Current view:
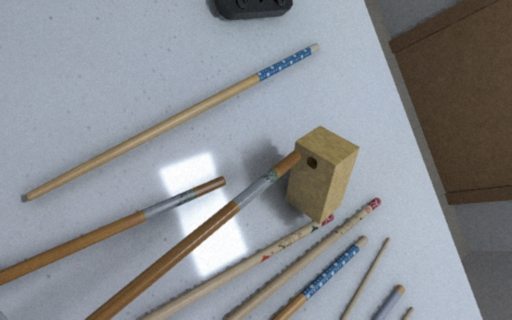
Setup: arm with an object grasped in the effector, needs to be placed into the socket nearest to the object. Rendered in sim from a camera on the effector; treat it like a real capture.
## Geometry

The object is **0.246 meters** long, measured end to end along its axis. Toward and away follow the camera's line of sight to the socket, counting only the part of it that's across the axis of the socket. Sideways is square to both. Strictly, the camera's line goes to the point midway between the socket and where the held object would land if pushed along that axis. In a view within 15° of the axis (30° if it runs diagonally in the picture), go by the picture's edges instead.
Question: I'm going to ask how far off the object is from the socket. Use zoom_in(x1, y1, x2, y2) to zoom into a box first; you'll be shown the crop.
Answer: zoom_in(240, 100, 340, 200)
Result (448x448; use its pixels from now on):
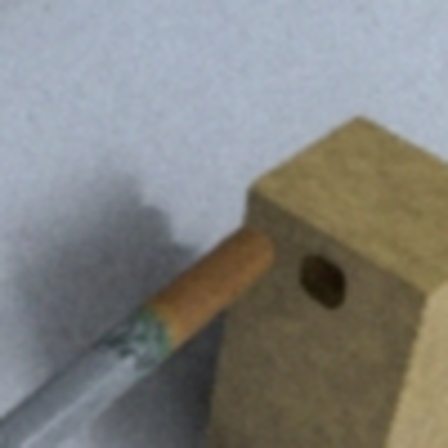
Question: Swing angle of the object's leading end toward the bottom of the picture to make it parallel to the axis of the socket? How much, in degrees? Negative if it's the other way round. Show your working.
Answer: Leading end at [256, 246]
30 mm back along its center line: [118, 360]
If it were straight, that would be at [107, 346]
The difference has a component of 17.5 px toward the bottom of the picture
At about 7.85 px/mm, that's 17.5 / 7.85 = 2.2 mm
Its back end leans asin(2.2 / 30) = 4° that way, so its leading end points toward the top of the picture
Answer: 4
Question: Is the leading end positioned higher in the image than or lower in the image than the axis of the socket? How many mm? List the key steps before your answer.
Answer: Leading end at [256, 246], socket at [322, 281]
Gap along the axis ≈ 6.7 mm
Pushed straight in, it lands at [286, 226]
Its miss has a component of 65.7 px toward the top of the picture
Scale that way ≈ 7.1 px/mm
Offset = 65.7 / 7.1 = 9.3 mm
Answer: Higher, 9.3 mm
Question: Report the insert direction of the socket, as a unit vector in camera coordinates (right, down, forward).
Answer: [0.70, -0.43, 0.57]
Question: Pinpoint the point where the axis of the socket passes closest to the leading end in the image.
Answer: [293, 302]
